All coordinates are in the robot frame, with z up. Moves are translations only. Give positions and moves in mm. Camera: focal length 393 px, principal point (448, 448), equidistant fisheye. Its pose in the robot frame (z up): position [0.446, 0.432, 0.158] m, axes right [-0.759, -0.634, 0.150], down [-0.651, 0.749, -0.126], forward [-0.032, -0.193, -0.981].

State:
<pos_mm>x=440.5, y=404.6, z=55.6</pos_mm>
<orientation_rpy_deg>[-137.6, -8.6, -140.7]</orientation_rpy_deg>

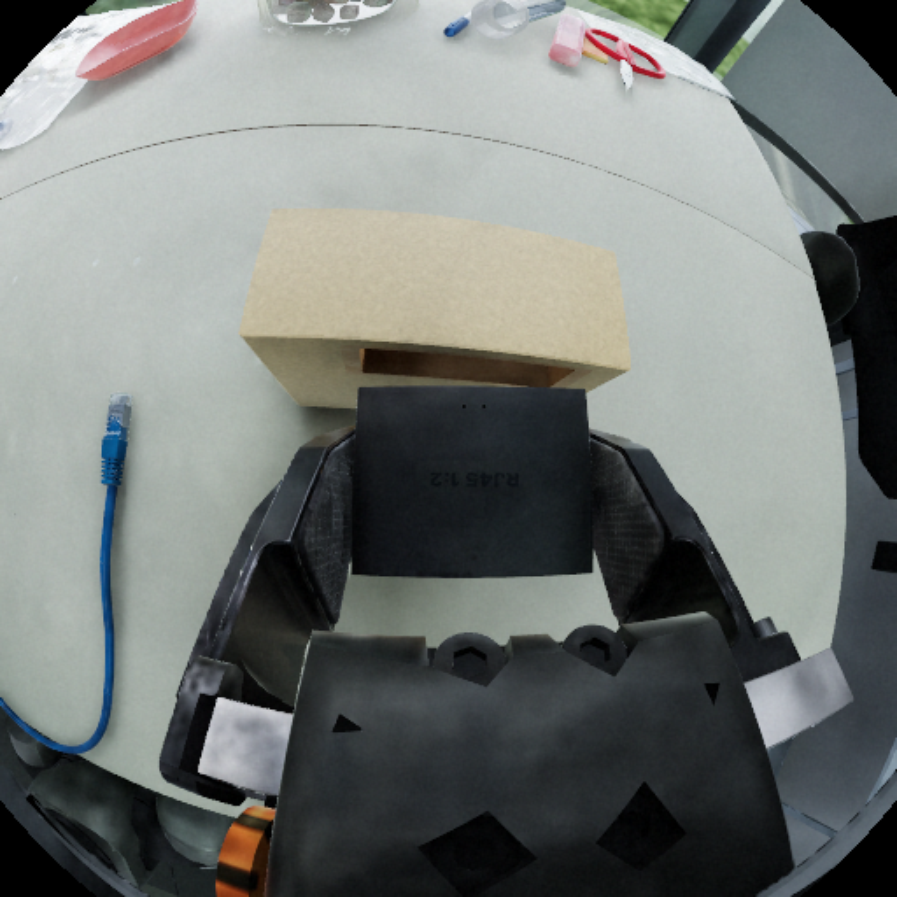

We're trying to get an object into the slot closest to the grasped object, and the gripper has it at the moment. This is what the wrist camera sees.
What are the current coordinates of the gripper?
x=440.5, y=404.6, z=55.6
